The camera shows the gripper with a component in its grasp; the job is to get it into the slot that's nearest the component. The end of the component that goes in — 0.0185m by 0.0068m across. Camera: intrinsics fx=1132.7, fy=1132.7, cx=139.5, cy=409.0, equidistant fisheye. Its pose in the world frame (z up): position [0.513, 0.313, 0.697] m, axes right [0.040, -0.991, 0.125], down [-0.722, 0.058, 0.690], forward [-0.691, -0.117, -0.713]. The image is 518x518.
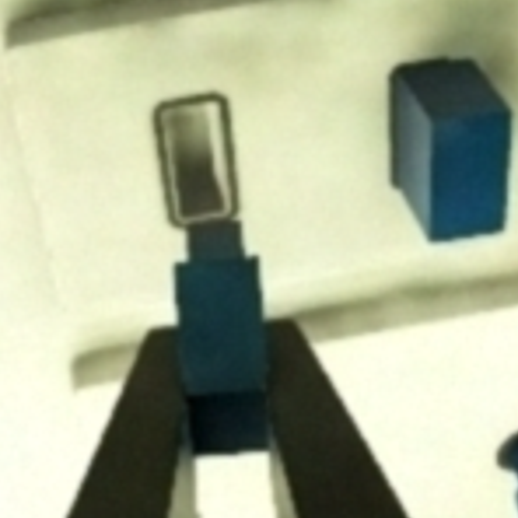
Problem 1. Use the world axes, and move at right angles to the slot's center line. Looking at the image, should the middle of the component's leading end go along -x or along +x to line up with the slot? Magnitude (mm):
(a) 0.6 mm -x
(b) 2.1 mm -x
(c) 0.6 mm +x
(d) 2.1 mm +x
b
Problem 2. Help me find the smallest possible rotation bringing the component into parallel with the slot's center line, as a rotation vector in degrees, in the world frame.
[8, 0, 0]
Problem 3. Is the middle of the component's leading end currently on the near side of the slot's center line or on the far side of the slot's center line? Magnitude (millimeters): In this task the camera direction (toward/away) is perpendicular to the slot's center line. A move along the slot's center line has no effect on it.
near side, 2.8 mm
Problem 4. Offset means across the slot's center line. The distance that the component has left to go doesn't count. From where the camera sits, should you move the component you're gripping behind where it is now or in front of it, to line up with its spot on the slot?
Behind
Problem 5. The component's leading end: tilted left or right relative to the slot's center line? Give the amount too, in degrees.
right, 8°
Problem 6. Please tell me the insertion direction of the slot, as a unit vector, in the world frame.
[0.00, 0.00, -1.00]
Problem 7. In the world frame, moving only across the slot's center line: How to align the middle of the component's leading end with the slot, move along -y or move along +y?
-y
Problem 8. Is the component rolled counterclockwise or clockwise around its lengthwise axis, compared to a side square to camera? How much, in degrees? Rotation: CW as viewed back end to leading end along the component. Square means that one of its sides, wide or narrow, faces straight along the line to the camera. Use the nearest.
counterclockwise, 2°
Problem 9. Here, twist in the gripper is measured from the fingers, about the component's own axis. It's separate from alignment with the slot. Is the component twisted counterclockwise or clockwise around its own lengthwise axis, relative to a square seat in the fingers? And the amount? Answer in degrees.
counterclockwise, 1°
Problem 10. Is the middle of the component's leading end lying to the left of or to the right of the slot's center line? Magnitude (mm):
left, 1.8 mm
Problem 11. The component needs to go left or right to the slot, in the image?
Right
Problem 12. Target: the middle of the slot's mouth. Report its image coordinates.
(197, 163)
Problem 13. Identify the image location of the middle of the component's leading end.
(220, 281)
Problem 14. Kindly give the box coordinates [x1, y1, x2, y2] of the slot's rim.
[164, 103, 228, 220]
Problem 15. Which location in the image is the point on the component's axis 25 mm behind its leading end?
(229, 420)
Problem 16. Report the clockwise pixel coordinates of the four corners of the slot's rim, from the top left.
(164, 112), (215, 103), (228, 211), (180, 220)
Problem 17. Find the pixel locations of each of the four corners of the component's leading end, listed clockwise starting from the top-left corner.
(185, 224), (241, 218), (252, 334), (200, 339)
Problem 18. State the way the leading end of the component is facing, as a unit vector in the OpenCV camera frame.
[0.01, -0.69, 0.72]
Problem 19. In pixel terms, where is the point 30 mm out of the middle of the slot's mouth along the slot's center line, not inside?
(236, 285)
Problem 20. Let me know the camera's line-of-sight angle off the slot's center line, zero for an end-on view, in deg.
33°
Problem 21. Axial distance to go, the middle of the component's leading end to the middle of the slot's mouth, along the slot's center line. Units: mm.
31.7 mm
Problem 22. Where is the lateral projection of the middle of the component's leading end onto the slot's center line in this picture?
(238, 293)
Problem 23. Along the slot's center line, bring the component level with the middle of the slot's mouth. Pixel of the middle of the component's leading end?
(181, 152)
